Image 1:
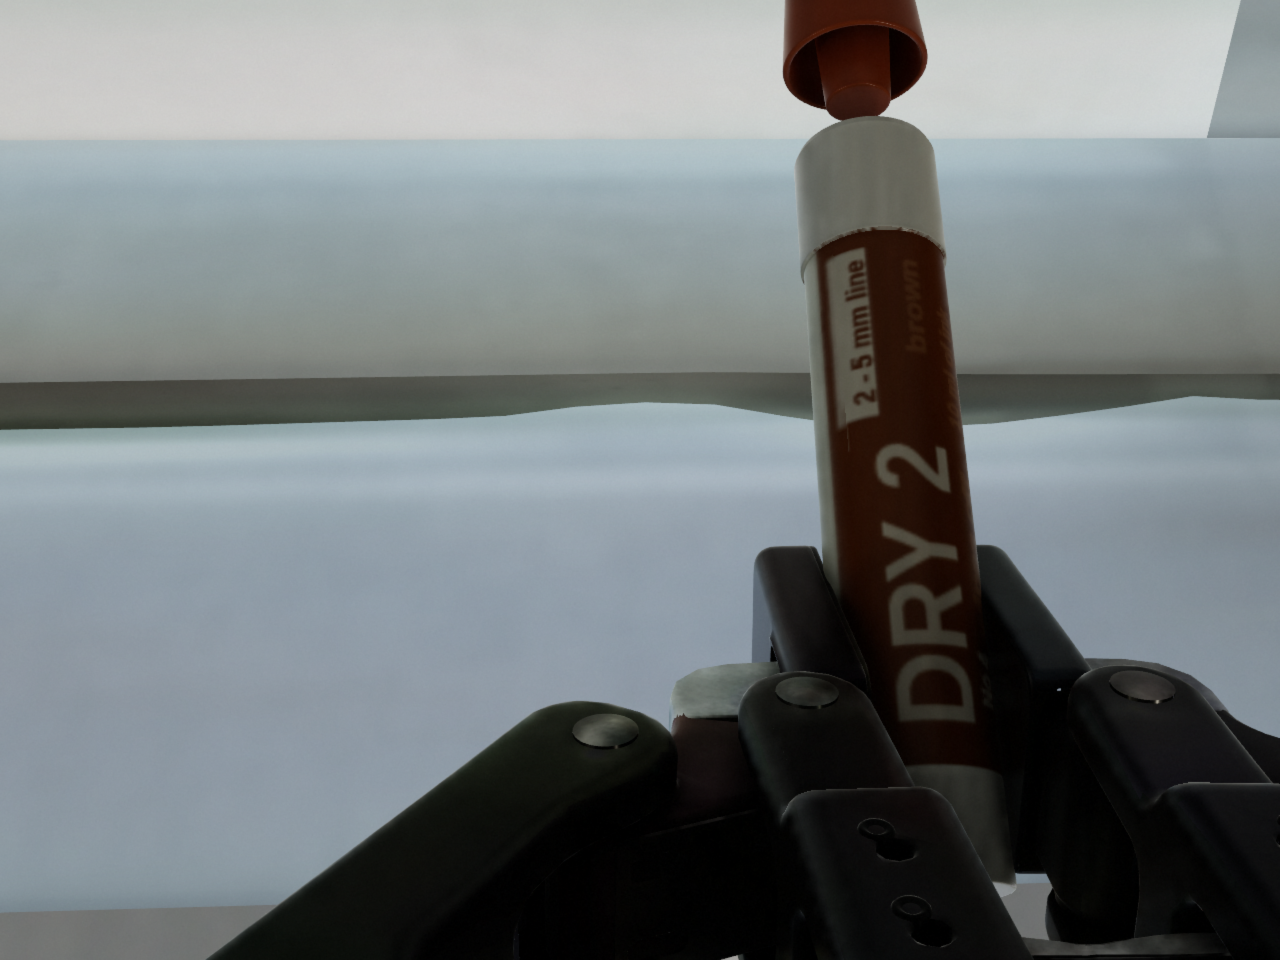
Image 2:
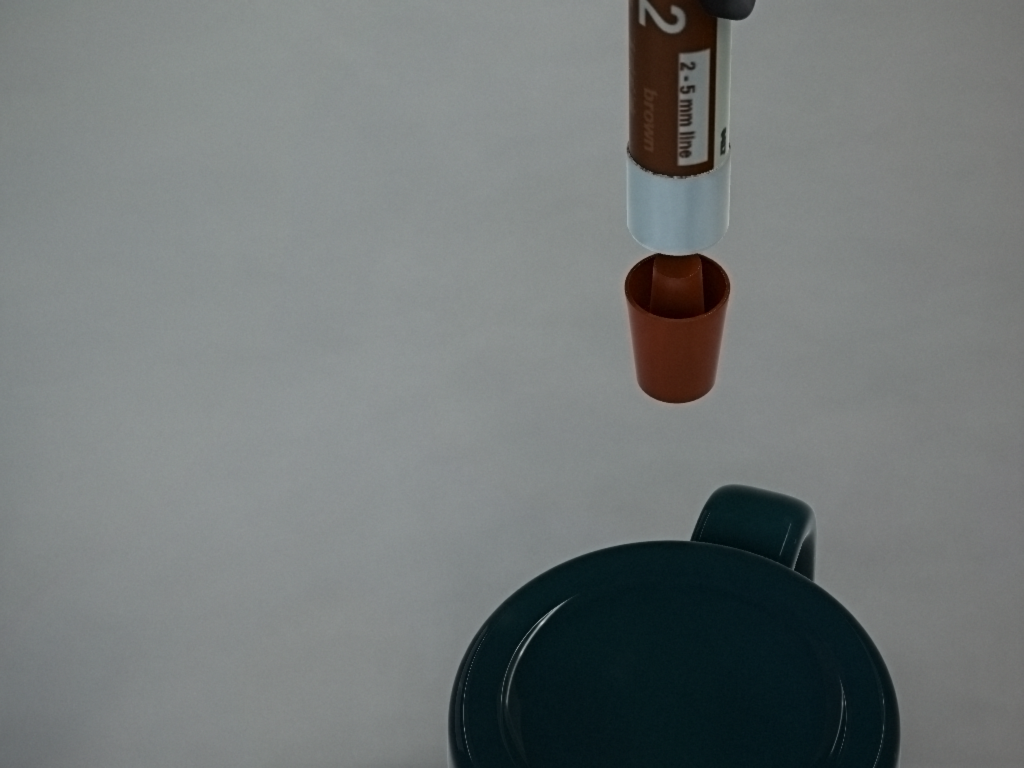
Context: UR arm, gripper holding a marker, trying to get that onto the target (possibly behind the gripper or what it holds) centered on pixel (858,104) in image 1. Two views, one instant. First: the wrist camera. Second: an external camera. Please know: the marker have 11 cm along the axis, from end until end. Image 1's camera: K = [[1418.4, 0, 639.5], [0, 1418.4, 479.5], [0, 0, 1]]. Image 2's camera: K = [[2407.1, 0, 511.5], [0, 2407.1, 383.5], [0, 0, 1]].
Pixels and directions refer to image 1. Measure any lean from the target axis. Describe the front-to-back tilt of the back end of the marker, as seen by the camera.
Leaning toward the camera
